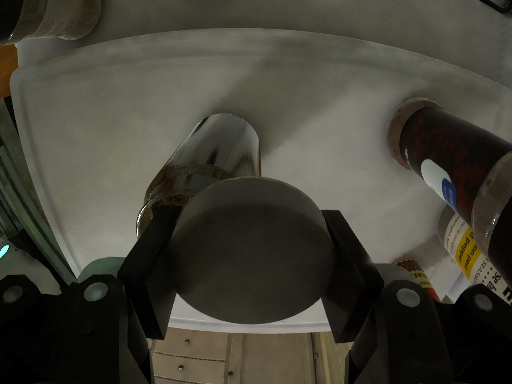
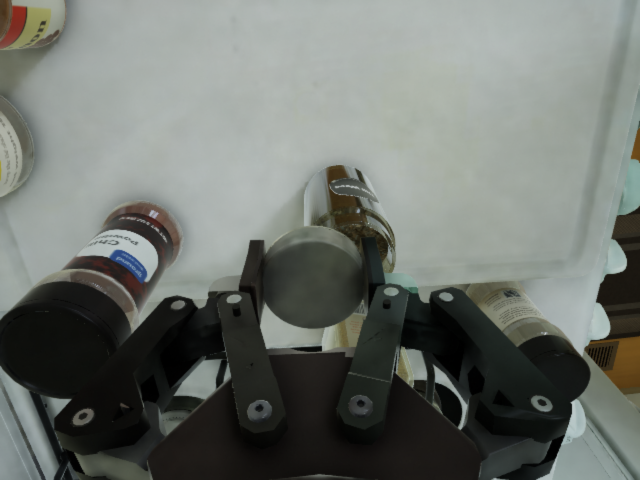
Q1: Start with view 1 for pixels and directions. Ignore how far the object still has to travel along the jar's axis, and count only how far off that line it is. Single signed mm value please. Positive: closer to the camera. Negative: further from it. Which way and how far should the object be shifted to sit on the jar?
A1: -5.6
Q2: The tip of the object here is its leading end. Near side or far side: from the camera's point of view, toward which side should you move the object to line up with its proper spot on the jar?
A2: Far side
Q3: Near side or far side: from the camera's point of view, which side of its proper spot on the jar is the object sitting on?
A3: Near side
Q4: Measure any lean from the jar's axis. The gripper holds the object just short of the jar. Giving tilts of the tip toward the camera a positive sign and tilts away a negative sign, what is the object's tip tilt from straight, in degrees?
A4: -2°
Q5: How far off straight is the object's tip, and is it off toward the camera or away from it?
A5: 2°, away from the camera
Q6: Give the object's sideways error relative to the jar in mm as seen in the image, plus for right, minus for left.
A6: +17.3 mm
